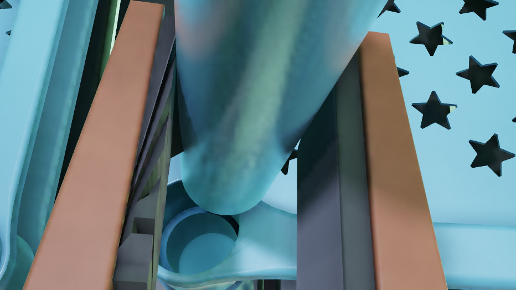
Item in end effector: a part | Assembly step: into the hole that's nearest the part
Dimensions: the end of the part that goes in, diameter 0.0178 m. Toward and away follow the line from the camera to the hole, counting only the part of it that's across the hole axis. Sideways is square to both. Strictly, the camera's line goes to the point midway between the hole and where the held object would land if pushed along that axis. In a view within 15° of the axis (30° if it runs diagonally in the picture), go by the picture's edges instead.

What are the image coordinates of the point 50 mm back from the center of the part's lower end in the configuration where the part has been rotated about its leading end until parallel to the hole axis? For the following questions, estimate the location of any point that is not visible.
[185, 26]

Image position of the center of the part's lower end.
[226, 172]

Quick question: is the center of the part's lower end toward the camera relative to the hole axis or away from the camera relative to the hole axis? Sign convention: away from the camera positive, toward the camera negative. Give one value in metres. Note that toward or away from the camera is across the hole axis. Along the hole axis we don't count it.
+0.0054

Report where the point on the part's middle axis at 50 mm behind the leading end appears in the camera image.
[256, 61]

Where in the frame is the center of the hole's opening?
[190, 224]

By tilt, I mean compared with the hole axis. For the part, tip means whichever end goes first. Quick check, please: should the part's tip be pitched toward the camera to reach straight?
Yes

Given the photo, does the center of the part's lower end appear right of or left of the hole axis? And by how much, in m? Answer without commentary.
right, 0.0103 m

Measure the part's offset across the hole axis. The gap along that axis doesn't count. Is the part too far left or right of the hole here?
right

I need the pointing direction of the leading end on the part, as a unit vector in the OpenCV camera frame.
[-0.12, 0.33, 0.94]

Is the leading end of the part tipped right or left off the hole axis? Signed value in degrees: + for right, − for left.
-7.3

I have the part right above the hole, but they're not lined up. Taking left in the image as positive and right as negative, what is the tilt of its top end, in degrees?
-7.3°

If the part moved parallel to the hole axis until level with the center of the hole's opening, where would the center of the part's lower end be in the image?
[228, 181]

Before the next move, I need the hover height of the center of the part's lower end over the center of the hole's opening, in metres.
0.0053 m

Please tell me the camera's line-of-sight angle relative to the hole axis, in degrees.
18.9°

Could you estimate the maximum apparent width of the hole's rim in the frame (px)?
100 px

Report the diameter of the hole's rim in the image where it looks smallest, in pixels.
92 px
